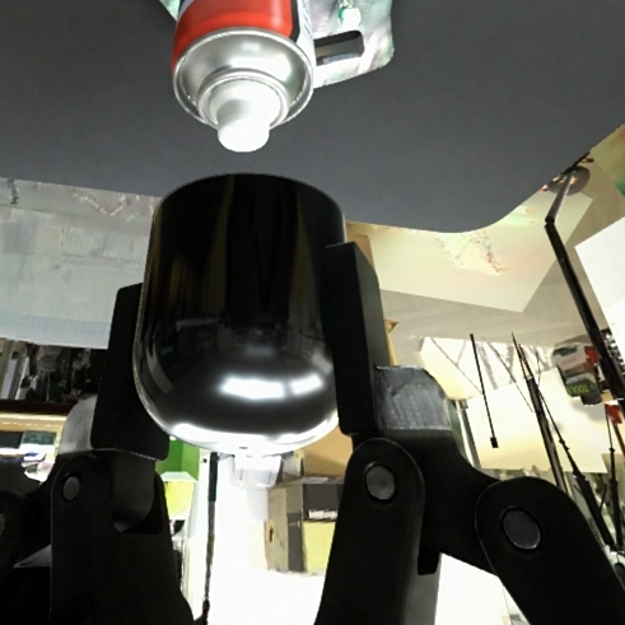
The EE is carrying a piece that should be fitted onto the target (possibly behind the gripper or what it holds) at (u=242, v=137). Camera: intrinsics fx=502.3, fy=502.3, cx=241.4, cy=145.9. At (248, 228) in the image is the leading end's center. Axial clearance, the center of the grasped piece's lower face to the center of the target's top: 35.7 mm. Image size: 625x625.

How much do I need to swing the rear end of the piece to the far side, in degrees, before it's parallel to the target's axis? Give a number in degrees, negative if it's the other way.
+1
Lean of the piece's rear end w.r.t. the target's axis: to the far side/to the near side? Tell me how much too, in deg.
1 deg to the near side
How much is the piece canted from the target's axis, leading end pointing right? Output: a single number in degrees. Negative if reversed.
+1
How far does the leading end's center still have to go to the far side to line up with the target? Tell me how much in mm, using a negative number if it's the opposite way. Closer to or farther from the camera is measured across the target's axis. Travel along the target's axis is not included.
+5
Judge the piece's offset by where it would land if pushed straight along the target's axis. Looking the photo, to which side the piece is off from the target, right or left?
Right
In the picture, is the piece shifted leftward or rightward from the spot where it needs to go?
It's shifted rightward.
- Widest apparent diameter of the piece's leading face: 193 px
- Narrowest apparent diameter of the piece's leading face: 98 px
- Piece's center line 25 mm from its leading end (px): (246, 317)
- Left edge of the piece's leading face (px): (153, 226)
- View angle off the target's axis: 51 deg
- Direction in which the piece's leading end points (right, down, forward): [0.03, -0.77, 0.63]
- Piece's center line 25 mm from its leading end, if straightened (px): (248, 318)
